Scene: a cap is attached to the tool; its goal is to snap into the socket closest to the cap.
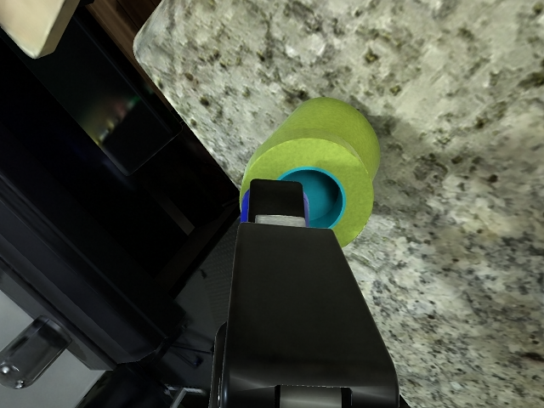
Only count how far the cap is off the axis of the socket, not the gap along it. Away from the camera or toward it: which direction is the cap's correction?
Away from the camera.

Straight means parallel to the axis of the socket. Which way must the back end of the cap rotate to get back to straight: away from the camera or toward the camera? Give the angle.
Toward the camera, 20°

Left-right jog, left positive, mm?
-15 mm
